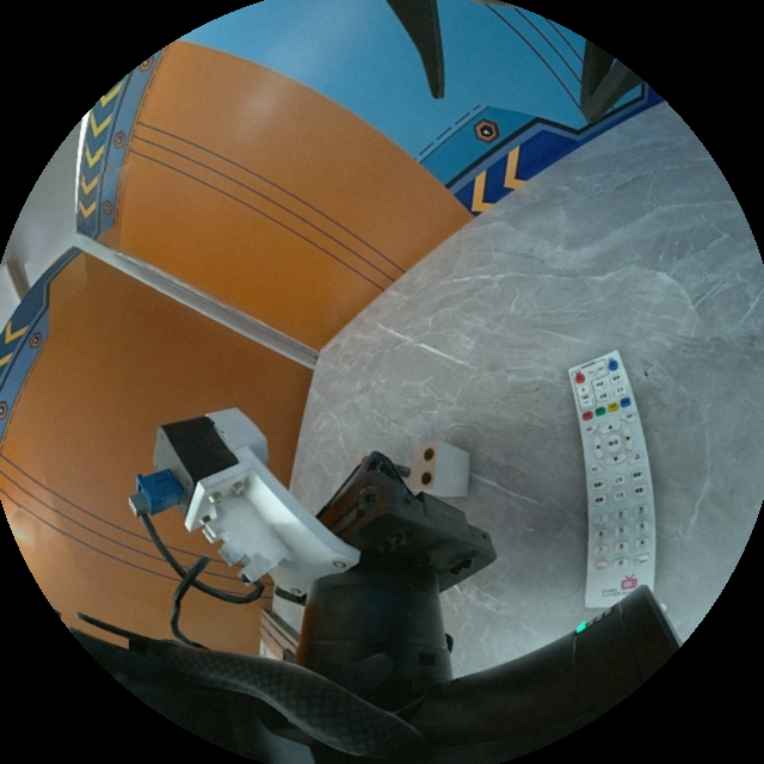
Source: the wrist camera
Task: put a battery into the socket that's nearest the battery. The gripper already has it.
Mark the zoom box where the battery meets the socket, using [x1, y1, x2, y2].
[350, 410, 470, 530]
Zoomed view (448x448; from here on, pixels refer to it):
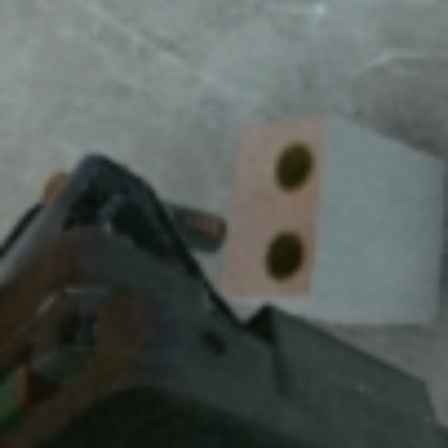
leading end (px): (211, 234)
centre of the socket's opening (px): (284, 256)
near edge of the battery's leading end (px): (227, 238)
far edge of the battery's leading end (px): (195, 229)
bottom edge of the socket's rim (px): (277, 278)
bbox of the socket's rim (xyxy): [267, 233, 302, 278]
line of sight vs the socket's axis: 44°
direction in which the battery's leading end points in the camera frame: [0.73, 0.37, 0.57]
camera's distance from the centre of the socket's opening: 24.2 cm
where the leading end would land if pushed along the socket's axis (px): (284, 254)
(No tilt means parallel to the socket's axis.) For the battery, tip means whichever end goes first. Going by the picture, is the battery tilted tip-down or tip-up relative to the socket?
tip-up
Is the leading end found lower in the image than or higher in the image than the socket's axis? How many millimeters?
0 mm
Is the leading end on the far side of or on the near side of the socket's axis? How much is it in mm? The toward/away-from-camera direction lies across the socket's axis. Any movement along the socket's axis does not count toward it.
0 mm
